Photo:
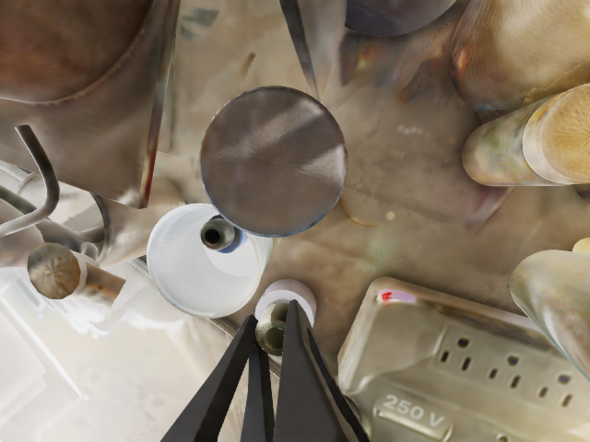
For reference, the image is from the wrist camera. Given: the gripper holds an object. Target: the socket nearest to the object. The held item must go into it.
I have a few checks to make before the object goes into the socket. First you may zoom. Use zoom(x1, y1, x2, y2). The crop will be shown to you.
zoom(240, 260, 360, 380)
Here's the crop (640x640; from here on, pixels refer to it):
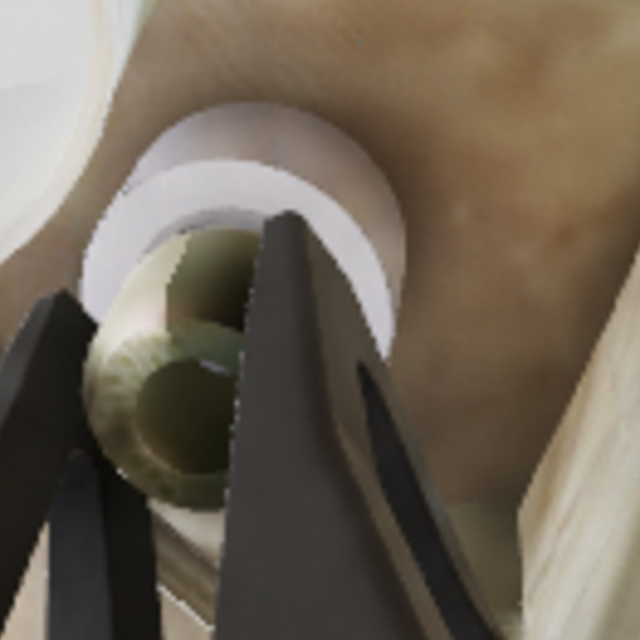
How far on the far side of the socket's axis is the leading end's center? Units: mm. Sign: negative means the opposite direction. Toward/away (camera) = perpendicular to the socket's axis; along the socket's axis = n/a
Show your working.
Leading end at (229, 322), socket at (234, 309)
Gap along the axis ≈ 29.0 mm
Pushed straight in, it lands at (275, 204)
Its miss has a component of 112.1 px nearer to the camera
Scale that way ≈ 7.15 px/mm
Offset = 112.1 / 7.15 = 15.7 mm
=> -15.7
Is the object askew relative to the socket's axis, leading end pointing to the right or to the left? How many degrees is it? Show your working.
Leading end at (229, 322)
10 mm back along its center line: (211, 375)
If it were straight, that would be at (209, 374)
The difference has a component of 1.6 px to the right
At about 10.06 px/mm, that's 1.6 / 10.06 = 0.2 mm
Its back end leans asin(0.2 / 10) = 1° that way, so its leading end points to the left
=> 1° left
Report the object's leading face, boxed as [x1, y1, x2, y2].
[125, 221, 336, 421]
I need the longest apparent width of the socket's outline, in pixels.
195
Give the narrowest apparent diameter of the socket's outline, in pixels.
175
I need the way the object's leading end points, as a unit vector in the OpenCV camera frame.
[0.14, -0.15, 0.98]
